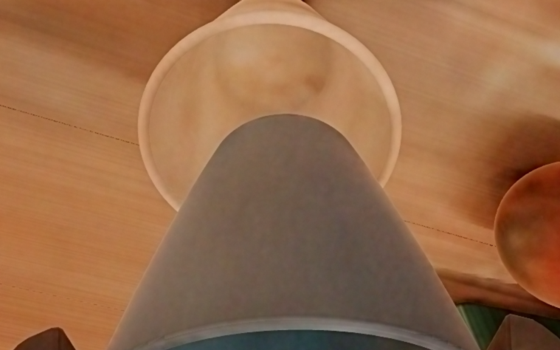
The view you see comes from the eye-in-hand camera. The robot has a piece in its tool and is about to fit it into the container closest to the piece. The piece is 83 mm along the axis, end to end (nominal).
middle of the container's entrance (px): (269, 149)
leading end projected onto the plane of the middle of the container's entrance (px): (284, 164)
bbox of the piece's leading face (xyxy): [213, 111, 355, 221]
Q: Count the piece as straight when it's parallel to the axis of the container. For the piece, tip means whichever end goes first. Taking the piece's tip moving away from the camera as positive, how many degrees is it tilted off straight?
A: -6°
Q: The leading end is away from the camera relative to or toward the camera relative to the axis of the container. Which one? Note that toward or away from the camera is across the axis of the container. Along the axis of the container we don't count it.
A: away
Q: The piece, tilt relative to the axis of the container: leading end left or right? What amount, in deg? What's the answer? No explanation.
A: 1° left
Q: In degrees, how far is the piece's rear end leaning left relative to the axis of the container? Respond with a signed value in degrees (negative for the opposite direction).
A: -1
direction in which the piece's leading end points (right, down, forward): [-0.01, -0.65, 0.76]
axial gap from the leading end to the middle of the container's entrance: 5 mm
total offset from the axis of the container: 8 mm
